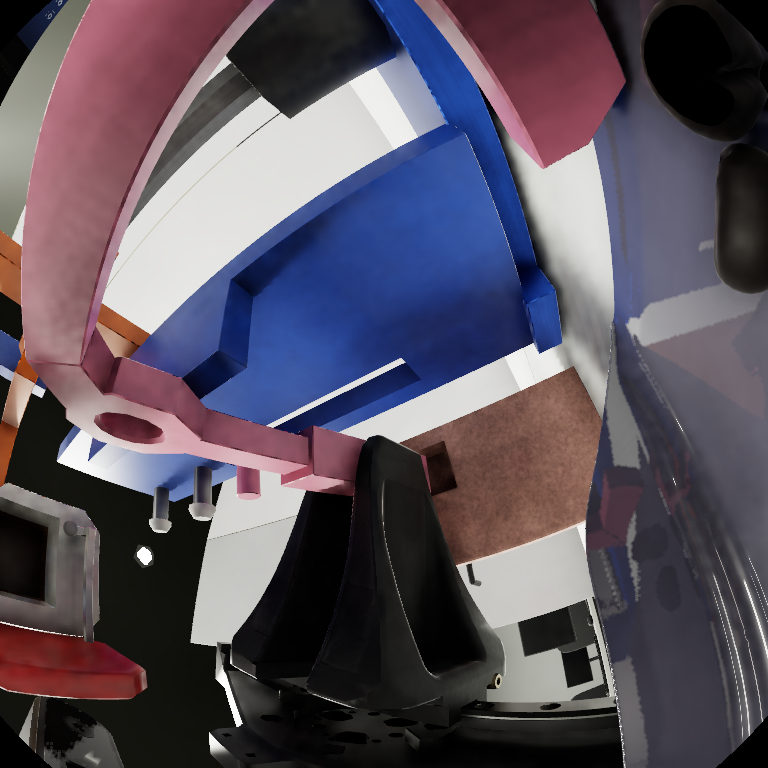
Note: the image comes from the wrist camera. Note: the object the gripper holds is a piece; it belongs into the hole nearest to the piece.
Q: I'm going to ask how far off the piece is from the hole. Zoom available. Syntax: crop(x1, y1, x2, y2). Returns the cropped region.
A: crop(260, 370, 520, 630)
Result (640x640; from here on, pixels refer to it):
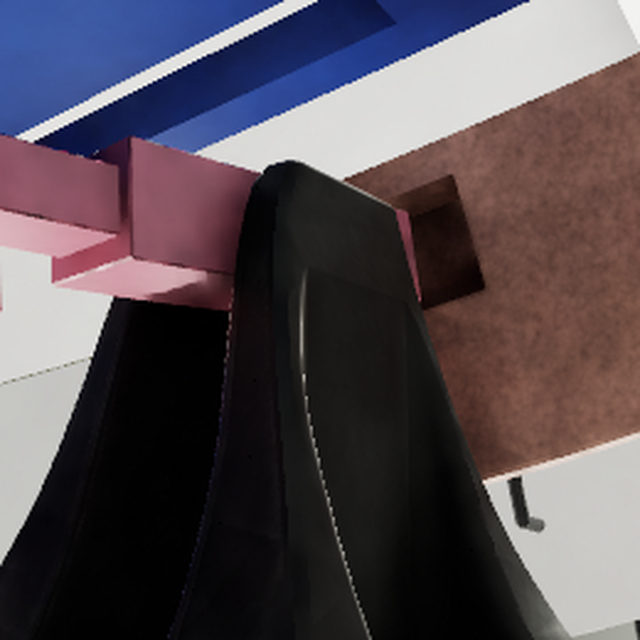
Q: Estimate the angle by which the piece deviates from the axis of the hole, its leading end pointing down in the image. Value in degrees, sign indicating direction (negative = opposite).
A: -10
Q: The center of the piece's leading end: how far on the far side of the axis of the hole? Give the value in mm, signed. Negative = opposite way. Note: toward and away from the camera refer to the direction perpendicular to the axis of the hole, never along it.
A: 1.6
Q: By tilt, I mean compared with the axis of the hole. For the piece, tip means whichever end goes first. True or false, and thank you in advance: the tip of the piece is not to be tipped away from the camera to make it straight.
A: False
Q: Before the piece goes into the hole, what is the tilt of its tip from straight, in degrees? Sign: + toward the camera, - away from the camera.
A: +10°
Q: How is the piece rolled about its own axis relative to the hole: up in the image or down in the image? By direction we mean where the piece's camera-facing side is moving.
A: down
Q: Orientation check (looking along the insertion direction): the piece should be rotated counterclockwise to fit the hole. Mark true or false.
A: True
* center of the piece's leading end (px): (373, 268)
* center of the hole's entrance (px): (406, 253)
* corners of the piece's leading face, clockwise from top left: (328, 238), (409, 211), (422, 301), (338, 323)
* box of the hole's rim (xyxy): [334, 173, 486, 332]
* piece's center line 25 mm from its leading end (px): (257, 248)
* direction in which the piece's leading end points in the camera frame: [0.67, 0.30, 0.68]
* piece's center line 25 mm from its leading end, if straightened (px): (292, 231)
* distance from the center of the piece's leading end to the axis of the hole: 4.7 mm
